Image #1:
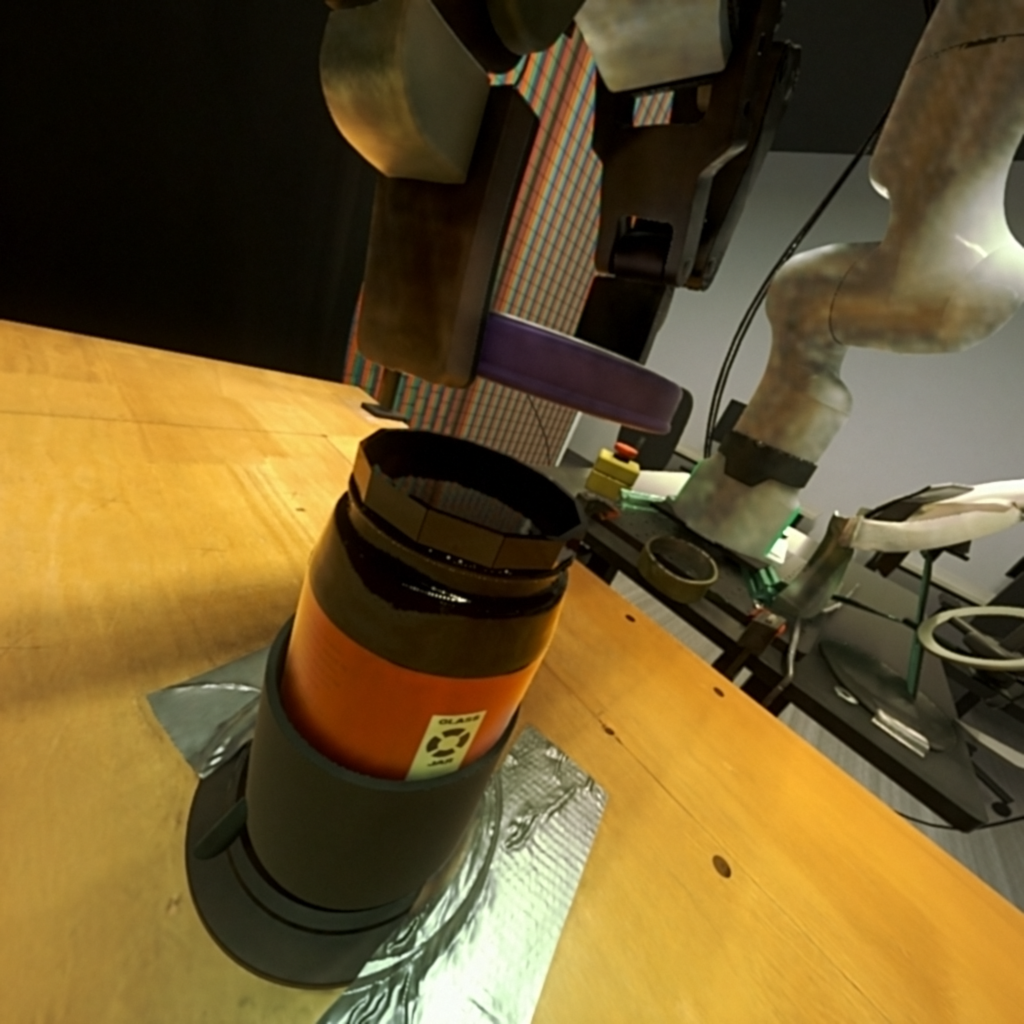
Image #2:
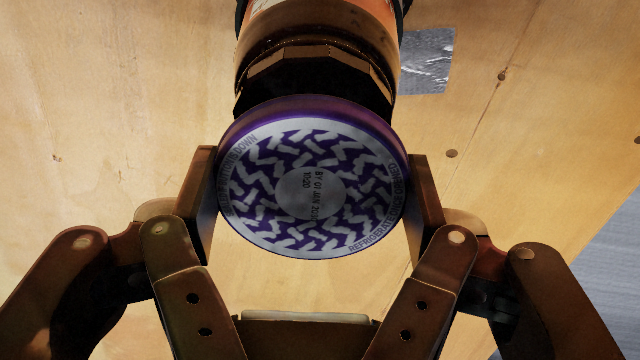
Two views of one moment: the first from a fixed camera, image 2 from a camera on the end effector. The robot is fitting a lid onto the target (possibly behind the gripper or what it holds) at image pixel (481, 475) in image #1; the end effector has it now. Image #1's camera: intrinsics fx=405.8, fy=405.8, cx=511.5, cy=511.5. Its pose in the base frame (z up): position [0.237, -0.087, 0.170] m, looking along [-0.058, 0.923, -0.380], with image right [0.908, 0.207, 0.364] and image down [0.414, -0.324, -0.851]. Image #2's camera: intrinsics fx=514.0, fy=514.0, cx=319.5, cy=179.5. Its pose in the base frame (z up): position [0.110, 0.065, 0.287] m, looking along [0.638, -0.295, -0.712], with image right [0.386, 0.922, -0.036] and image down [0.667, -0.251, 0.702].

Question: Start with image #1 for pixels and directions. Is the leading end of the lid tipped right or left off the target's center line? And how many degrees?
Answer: 3° right
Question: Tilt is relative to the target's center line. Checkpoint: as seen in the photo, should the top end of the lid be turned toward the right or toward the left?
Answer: right
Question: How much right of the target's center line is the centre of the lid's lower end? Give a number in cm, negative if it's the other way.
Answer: 0.25
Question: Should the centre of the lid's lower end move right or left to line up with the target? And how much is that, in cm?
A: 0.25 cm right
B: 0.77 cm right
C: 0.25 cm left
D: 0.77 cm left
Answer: C
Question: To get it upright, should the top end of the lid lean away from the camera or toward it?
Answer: toward
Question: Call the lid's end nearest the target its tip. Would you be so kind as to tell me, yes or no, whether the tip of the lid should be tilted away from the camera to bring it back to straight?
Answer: Yes
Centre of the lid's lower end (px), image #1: (527, 383)
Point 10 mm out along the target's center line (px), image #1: (494, 439)
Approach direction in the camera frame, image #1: [-0.36, 0.85, 0.38]
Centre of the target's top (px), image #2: (312, 125)
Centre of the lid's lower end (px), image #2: (311, 177)
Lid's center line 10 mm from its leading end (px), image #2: (310, 196)
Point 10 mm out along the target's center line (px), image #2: (311, 142)
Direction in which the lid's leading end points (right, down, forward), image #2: [0.03, -0.65, 0.76]
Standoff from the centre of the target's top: 2.55 cm
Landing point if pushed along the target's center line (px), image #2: (314, 130)
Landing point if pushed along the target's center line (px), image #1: (490, 479)
